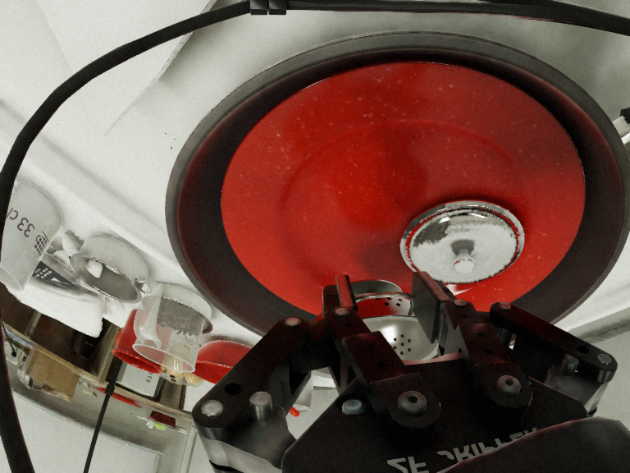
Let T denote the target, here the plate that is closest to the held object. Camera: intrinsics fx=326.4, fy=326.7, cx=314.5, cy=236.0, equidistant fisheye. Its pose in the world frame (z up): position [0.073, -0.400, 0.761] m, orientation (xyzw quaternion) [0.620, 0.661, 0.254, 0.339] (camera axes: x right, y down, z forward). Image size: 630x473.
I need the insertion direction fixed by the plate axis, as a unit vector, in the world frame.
[0.00, 0.00, -1.00]
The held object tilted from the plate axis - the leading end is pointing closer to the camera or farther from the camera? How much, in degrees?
Farther, 2°
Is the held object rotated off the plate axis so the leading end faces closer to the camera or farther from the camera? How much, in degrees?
Farther, 2°
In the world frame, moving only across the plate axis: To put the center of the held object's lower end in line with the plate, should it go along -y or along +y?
+y
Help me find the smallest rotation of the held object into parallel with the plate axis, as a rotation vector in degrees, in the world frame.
[9, 3, 0]
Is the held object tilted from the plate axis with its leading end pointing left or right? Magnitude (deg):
Left, 9°
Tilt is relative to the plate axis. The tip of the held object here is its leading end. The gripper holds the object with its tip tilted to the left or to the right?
The tip is tilted to the left.
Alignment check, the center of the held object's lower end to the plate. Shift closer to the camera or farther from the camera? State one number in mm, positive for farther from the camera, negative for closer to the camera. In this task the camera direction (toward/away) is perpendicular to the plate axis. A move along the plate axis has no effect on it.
-27
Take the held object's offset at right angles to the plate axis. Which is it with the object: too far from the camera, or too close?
Too far from the camera, 27 mm.
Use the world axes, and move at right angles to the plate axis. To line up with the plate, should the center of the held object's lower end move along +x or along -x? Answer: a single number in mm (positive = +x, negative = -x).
-32
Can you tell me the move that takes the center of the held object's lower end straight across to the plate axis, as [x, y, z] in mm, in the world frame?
[-32.0, 24.6, 0.0]
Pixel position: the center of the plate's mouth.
(407, 248)
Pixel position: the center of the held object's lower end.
(364, 302)
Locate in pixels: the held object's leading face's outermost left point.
(325, 307)
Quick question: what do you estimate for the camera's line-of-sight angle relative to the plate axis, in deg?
51°
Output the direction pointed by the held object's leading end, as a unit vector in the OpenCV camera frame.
[-0.02, -0.72, 0.69]
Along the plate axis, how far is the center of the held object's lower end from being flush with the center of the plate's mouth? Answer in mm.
27 mm
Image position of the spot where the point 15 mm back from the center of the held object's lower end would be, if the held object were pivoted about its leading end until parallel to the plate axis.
(363, 321)
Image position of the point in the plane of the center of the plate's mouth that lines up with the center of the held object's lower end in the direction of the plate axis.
(366, 271)
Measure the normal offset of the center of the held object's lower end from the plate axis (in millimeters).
40 mm
